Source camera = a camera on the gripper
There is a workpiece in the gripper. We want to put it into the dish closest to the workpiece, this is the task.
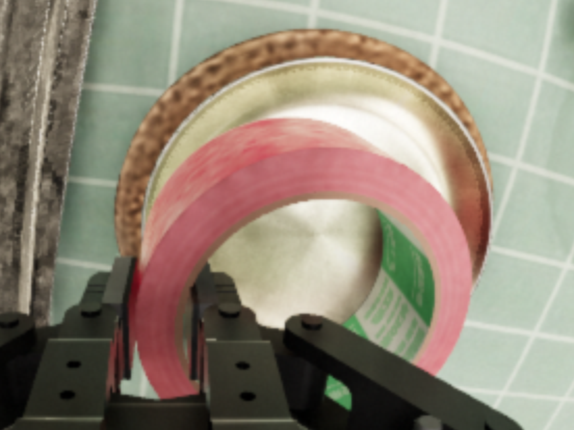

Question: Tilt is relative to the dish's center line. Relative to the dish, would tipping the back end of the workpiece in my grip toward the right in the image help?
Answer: No

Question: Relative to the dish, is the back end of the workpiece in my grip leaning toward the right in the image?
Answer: Yes

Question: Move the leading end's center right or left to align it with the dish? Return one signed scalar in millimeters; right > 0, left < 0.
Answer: 16

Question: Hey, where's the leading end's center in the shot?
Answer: [284, 260]

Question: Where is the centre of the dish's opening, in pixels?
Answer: [325, 247]

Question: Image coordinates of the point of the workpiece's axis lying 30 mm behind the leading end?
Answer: [304, 304]

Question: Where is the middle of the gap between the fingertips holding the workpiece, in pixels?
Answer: [161, 294]

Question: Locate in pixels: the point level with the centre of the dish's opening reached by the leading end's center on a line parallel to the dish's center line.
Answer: [283, 247]
